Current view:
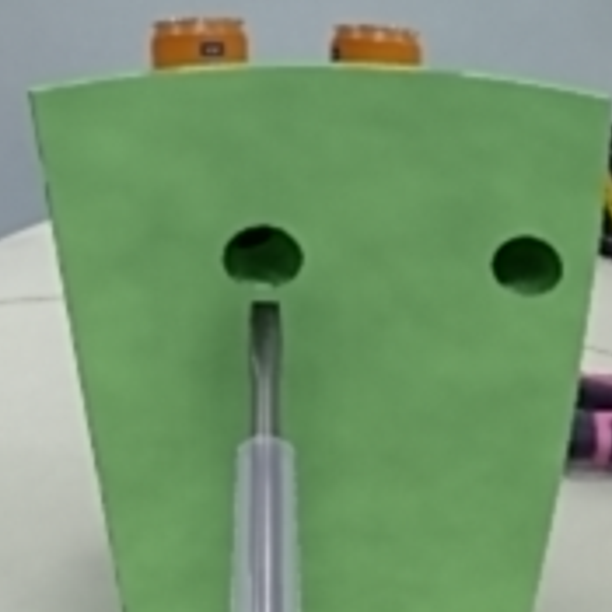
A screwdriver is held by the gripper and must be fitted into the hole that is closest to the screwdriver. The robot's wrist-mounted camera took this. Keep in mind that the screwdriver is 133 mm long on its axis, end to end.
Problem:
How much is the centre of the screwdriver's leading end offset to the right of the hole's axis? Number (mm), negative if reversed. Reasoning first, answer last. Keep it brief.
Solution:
Leading end at (265, 302), hole at (262, 258)
Gap along the axis ≈ 1.7 mm
Pushed straight in, it lands at (263, 298)
Its miss has a component of 2.0 px to the right
Scale that way ≈ 9.08 px/mm
Offset = 2.0 / 9.08 = 0.2 mm
So: 0.2
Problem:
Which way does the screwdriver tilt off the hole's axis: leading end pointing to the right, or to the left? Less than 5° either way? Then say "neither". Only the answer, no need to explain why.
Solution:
neither
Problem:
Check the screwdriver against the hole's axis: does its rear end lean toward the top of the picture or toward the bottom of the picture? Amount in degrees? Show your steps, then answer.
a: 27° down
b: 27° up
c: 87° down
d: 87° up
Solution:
Leading end at (265, 302)
30 mm back along its center line: (265, 507)
If it were straight, that would be at (298, 386)
The difference has a component of 137.3 px toward the bottom of the picture
At about 9.96 px/mm, that's 137.3 / 9.96 = 13.8 mm
Its rear end leans asin(13.8 / 30) = 27° that way, so its leading end points toward the top of the picture
So: a
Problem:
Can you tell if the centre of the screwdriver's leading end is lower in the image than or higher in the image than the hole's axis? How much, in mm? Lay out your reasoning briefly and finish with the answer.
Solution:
Leading end at (265, 302), hole at (262, 258)
Gap along the axis ≈ 1.7 mm
Pushed straight in, it lands at (263, 298)
Its miss has a component of 40.1 px toward the bottom of the picture
Scale that way ≈ 7.97 px/mm
Offset = 40.1 / 7.97 = 5.0 mm
So: 5.0 mm lower
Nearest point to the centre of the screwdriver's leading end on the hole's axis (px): (264, 261)
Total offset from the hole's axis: 5.0 mm
